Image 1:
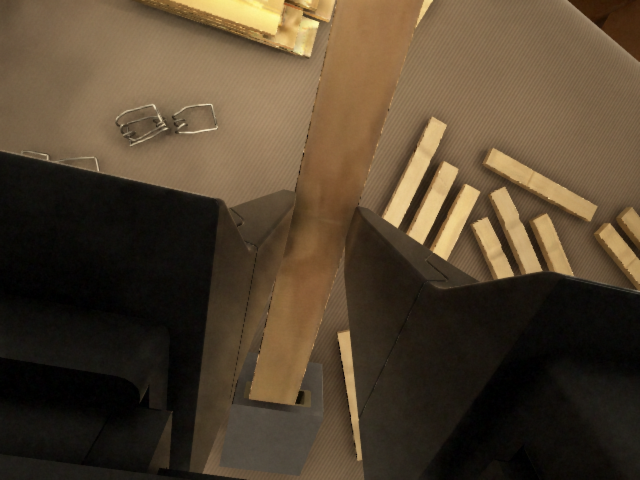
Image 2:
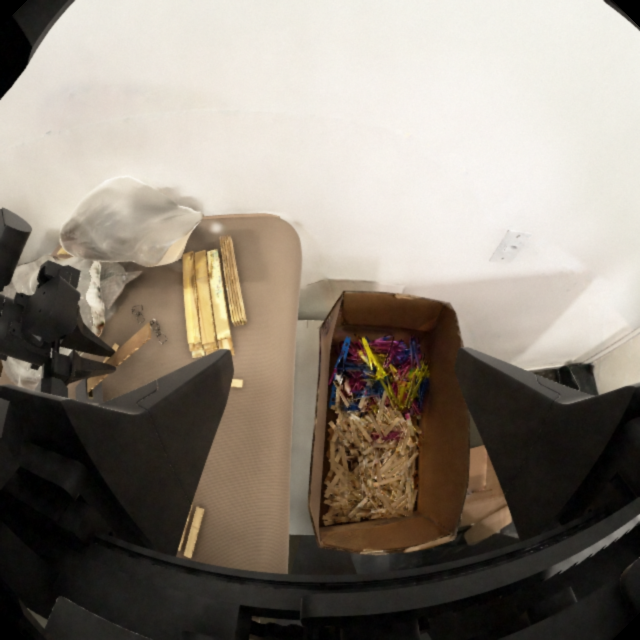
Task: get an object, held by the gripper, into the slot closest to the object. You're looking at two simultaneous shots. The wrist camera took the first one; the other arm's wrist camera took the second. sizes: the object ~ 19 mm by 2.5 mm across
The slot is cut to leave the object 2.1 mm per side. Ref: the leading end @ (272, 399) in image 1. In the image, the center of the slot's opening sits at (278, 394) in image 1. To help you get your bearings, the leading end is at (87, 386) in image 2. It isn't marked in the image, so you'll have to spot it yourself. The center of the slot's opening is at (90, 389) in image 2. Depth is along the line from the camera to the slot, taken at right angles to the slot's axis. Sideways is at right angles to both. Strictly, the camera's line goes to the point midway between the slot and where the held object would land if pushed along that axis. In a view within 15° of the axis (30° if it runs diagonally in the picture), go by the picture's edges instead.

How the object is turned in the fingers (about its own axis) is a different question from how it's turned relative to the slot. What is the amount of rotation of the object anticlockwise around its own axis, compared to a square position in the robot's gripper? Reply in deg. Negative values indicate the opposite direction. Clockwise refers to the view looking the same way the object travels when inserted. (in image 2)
+1
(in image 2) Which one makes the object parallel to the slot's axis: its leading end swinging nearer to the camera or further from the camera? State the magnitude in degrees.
Further, 1°
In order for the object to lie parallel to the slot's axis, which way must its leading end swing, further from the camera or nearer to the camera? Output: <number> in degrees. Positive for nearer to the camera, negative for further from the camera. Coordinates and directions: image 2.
-1
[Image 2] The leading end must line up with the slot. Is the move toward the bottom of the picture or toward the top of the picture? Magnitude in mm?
Down, 6 mm
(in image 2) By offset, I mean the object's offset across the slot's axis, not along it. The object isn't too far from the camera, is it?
No, it isn't.
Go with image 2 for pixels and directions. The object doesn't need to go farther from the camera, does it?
Yes, it does.
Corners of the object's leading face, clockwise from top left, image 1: (249, 393), (294, 400), (294, 405), (248, 399)
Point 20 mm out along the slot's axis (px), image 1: (287, 362)
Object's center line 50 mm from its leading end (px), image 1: (297, 307)
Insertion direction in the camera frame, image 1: [-0.25, 0.85, 0.47]
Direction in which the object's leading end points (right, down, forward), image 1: [-0.24, 0.85, 0.46]
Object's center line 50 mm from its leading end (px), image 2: (101, 372)
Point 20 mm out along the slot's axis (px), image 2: (95, 384)
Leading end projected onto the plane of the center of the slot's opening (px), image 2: (87, 386)
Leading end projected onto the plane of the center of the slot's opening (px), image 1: (270, 404)
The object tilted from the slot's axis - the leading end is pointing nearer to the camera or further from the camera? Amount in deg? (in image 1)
Nearer, 1°
